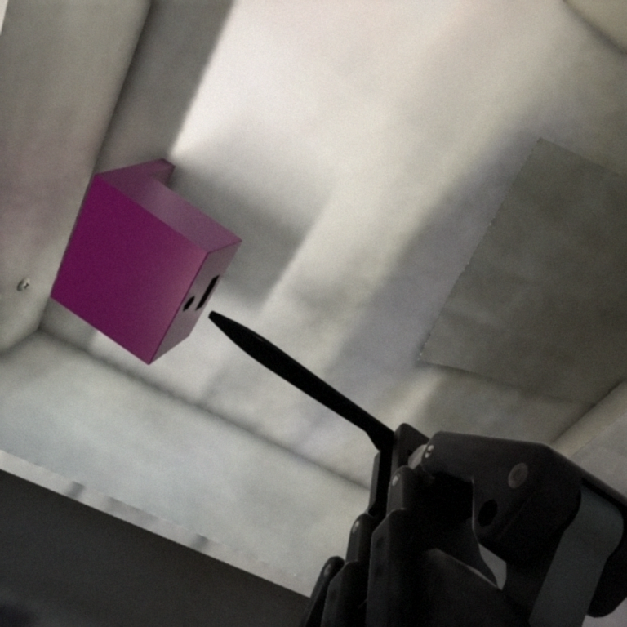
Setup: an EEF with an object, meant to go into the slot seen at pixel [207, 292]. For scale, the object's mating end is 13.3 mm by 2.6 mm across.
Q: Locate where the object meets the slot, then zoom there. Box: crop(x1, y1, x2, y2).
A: crop(120, 240, 270, 390)
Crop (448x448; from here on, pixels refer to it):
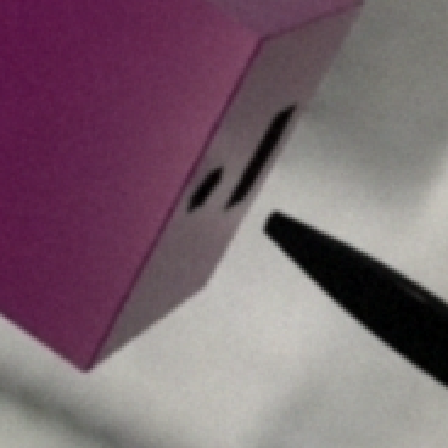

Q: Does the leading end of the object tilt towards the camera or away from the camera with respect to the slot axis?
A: away

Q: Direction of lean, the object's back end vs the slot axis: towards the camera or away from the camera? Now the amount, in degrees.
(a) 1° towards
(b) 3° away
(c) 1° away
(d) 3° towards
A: d

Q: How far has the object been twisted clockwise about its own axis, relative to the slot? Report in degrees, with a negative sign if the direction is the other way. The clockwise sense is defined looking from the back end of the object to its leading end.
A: -15

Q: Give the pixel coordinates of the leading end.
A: (268, 220)

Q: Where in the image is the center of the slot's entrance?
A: (260, 157)

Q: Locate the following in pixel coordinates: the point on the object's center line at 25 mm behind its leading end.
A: (402, 312)

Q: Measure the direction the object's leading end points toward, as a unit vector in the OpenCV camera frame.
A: [-0.83, -0.56, 0.05]

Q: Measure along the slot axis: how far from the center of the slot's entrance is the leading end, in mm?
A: 6.8 mm

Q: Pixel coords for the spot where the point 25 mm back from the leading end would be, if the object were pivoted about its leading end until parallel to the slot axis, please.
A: (402, 313)

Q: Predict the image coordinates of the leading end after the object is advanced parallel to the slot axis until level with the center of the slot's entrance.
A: (231, 194)
